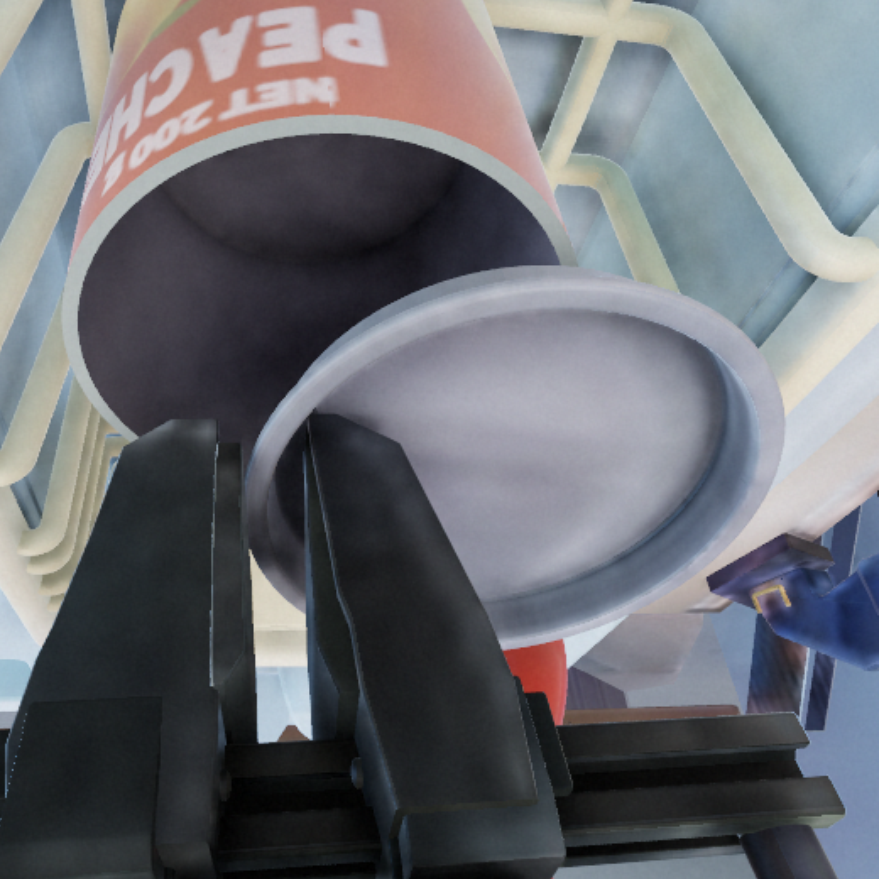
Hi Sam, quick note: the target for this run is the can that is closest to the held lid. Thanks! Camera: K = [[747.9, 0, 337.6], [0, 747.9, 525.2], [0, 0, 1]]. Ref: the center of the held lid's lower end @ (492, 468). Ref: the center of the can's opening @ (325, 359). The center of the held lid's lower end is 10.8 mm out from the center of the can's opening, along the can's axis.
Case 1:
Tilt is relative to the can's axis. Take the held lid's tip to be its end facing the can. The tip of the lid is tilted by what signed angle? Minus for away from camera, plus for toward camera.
-10°
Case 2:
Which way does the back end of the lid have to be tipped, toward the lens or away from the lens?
Away from the lens
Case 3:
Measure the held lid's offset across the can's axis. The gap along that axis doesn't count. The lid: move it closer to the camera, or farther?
Closer
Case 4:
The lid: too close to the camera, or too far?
Too far
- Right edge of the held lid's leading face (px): (723, 430)
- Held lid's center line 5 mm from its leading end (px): (499, 496)
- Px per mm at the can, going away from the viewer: 5.6
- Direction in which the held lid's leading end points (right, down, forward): [-0.05, -0.76, 0.65]
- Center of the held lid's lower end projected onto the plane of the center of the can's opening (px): (479, 405)
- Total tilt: 10°
